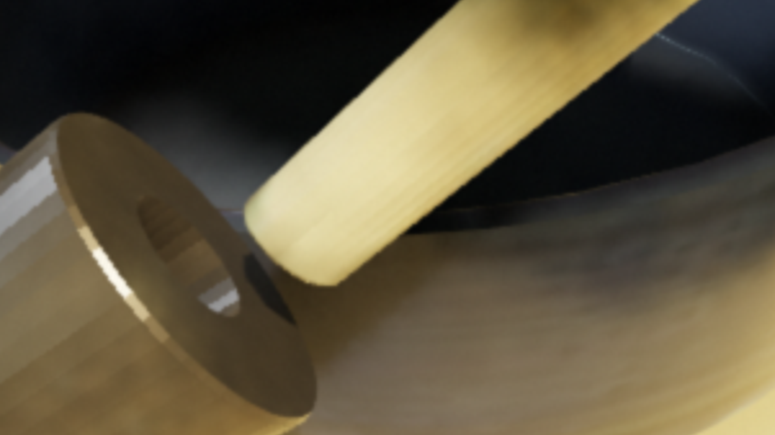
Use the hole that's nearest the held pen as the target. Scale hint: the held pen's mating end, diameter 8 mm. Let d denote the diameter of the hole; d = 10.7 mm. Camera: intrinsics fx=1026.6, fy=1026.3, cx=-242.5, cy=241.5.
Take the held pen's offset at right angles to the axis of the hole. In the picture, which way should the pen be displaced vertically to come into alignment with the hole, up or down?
Up
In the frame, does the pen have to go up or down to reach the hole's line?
It has to go up in the frame.
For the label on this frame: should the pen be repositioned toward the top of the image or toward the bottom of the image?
Top
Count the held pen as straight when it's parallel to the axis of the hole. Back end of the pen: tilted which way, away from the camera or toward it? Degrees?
Toward the camera, 13°
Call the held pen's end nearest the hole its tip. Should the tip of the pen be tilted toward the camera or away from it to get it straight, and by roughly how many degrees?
Toward the camera, 13°
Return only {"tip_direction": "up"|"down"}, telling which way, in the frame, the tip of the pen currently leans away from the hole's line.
{"tip_direction": "down"}
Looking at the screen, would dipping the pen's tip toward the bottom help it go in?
No
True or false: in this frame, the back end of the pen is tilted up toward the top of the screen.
True
